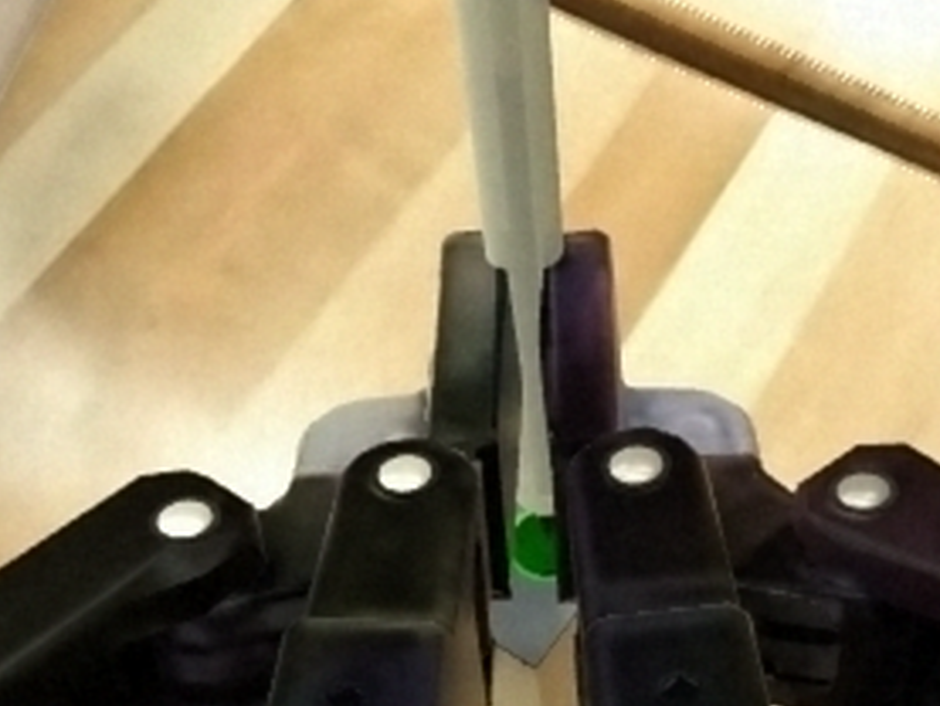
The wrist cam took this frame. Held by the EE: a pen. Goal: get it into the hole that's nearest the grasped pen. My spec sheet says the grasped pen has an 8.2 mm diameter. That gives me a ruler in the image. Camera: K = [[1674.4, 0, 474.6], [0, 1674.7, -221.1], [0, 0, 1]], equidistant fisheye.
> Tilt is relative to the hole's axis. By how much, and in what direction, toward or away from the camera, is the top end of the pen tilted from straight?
3° away from the camera

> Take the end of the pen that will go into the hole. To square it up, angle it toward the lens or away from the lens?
Away from the lens

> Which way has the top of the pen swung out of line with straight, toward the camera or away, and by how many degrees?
Away from the camera, 3°
